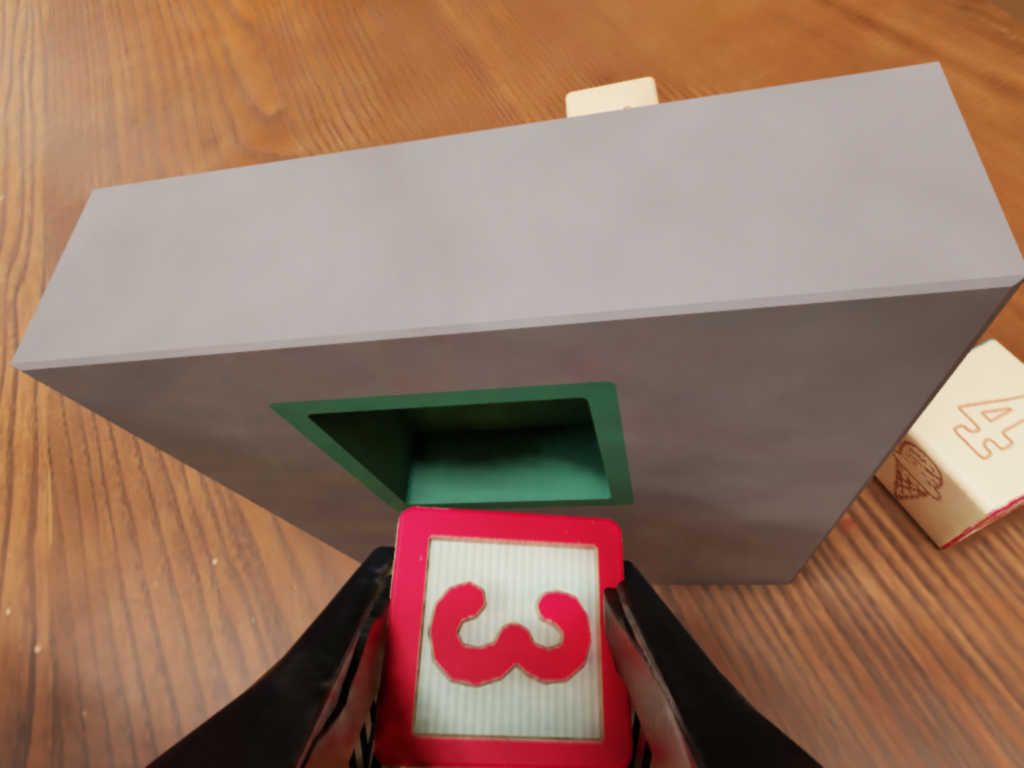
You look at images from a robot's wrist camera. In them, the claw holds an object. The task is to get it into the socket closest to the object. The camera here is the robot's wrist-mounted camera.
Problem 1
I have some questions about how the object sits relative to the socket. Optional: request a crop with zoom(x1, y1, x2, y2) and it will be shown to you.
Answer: zoom(210, 238, 740, 768)
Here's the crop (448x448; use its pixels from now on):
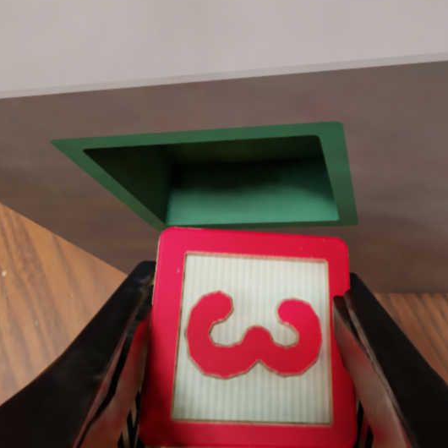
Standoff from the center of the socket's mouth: 8.0 mm
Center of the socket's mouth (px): (226, 189)
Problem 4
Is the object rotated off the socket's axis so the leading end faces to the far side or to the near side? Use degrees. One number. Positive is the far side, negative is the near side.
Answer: -1
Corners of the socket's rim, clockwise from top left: (80, 149), (318, 134), (339, 220), (166, 225)
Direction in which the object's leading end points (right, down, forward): [0.03, -0.88, 0.47]
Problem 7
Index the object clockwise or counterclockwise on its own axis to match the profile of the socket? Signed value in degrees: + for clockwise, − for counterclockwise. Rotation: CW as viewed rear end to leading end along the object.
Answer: -19
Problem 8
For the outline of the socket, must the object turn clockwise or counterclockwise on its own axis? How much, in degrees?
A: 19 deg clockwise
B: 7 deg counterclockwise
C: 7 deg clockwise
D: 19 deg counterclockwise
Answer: D
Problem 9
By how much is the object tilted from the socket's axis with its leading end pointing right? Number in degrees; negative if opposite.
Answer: -1
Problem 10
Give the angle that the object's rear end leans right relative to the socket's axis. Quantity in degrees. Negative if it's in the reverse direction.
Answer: 1
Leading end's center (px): (245, 254)
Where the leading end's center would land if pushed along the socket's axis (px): (247, 212)
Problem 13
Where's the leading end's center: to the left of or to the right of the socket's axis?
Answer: Right
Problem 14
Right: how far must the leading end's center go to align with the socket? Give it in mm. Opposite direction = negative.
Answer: -4.0
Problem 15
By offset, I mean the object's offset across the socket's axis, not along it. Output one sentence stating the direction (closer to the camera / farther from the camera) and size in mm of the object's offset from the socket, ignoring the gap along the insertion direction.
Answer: The object is 11.2 mm farther from the camera.
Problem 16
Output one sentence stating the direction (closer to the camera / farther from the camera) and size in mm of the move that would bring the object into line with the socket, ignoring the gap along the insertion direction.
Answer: Move it 11.2 mm closer to the camera.
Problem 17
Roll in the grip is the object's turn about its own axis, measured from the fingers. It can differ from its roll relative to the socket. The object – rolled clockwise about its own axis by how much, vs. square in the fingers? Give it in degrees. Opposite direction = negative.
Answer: 6
